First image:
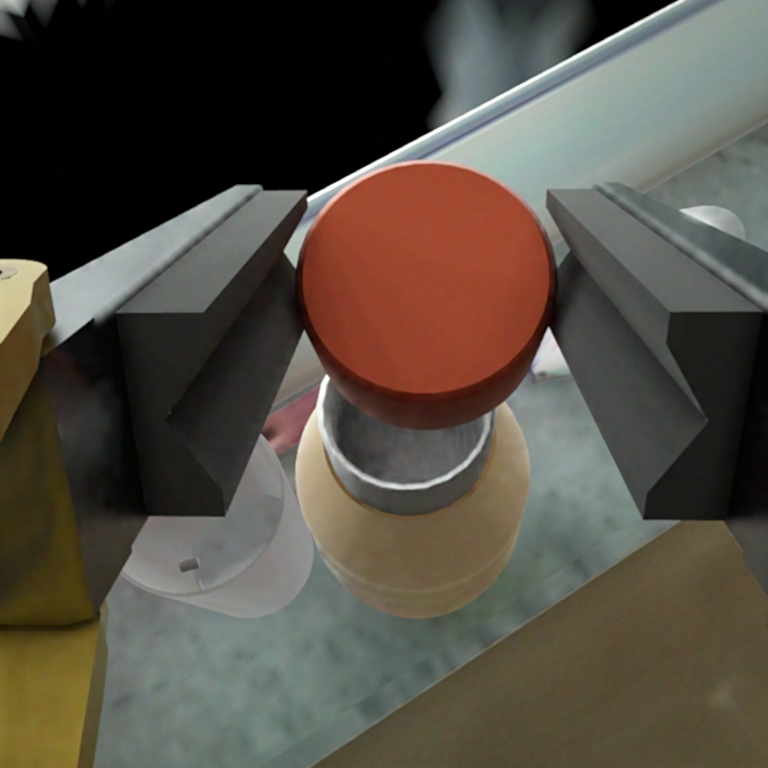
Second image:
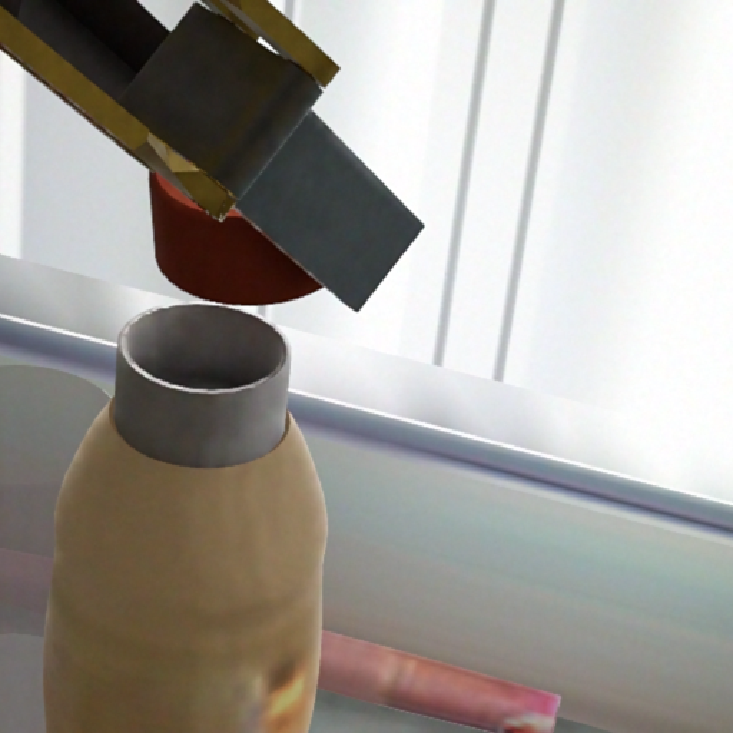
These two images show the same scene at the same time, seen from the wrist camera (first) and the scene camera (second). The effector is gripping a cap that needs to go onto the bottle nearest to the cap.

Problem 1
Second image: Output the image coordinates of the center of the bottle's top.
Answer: (204,346)

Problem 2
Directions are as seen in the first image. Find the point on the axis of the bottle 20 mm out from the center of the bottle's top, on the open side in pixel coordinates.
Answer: (403,365)

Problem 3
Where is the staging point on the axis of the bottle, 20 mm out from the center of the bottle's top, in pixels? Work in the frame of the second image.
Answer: (211,263)

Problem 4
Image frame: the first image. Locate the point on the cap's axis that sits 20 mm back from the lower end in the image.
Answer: (424,273)

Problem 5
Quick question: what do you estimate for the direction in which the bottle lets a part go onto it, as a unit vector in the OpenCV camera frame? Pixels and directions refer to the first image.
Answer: [0.05, 0.38, 0.92]

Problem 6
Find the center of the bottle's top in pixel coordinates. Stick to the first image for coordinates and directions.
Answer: (406,406)

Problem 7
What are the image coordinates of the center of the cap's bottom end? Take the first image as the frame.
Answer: (426,318)

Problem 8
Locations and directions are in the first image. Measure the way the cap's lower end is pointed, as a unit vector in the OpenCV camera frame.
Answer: [0.06, 0.25, 0.97]

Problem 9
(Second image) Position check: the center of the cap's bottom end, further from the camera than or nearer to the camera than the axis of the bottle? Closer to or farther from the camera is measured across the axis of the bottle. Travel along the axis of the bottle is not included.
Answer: Further

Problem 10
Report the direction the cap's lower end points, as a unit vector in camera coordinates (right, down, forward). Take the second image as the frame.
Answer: [0.01, 0.79, 0.62]

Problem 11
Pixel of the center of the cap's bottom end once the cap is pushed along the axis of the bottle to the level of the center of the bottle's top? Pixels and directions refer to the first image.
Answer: (426,371)

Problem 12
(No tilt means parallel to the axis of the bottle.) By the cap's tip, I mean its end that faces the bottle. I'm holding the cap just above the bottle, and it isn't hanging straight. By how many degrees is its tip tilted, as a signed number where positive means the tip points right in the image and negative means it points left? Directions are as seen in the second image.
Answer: 6.5°

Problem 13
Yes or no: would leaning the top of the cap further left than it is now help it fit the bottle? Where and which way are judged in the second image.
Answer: no

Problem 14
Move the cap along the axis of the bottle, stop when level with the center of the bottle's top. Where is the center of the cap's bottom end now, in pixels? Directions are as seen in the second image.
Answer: (245,344)

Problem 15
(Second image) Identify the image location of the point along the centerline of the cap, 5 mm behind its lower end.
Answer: (253,226)

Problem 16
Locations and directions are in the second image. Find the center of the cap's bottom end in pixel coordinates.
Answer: (254,247)

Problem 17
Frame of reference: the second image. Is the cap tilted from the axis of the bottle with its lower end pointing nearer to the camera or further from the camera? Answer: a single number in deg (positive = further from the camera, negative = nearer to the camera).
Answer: 4.7

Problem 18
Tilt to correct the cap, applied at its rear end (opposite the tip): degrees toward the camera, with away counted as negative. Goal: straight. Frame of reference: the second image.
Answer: -4.7°
